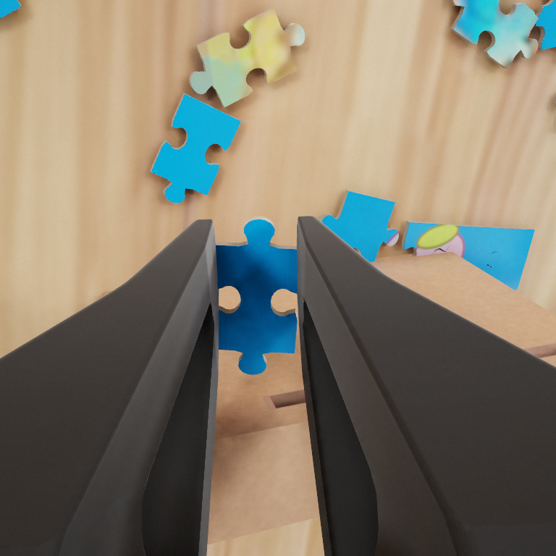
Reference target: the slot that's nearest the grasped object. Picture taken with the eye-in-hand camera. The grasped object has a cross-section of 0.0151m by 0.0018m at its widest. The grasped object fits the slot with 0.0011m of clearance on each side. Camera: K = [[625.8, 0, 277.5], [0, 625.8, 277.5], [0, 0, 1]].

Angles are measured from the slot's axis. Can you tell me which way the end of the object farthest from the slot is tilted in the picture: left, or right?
Right
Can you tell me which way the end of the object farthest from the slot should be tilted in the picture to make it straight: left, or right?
Left
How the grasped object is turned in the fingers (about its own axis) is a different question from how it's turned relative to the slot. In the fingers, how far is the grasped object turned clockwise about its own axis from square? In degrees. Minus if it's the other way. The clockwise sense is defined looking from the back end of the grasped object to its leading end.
1.7
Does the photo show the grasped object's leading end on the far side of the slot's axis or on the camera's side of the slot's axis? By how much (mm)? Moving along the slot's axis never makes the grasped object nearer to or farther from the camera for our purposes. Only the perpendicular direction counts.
camera's side, 0.5 mm
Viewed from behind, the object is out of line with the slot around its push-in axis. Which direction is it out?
Clockwise
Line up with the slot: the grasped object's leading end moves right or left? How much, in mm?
right, 12.1 mm
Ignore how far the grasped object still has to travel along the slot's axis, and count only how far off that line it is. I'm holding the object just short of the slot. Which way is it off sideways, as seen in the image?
Left.
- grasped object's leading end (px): [252, 372]
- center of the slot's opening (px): [316, 393]
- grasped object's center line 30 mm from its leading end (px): [260, 217]
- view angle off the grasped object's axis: 58.1°
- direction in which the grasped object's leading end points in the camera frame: [-0.06, 0.92, 0.39]
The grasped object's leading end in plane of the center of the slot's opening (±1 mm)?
no
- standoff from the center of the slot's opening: 4.9 mm
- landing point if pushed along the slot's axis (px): [252, 394]
